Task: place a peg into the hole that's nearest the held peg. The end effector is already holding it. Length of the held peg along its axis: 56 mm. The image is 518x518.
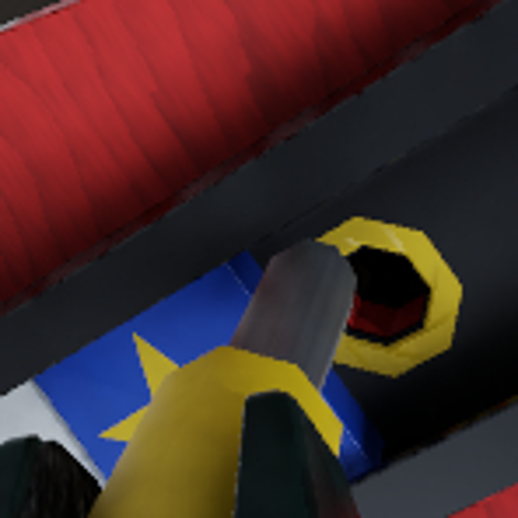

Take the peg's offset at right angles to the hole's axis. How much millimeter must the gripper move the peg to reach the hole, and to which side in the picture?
6.8 mm to the right
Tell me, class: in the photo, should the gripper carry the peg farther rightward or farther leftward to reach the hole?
It should carry it farther rightward.
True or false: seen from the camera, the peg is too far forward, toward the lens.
True
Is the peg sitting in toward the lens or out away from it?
in
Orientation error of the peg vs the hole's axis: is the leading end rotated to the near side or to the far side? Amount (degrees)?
6° to the near side
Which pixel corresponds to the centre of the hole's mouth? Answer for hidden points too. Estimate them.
(375, 297)
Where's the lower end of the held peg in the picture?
(317, 270)
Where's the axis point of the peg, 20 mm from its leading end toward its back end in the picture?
(274, 369)
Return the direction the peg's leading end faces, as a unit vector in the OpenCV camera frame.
[0.36, -0.34, 0.87]
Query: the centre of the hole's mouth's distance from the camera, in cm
17.6 cm
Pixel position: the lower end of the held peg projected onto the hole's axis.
(360, 338)
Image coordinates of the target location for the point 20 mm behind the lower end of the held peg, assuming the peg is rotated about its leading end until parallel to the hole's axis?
(279, 349)
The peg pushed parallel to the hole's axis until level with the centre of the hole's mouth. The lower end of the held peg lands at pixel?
(334, 233)
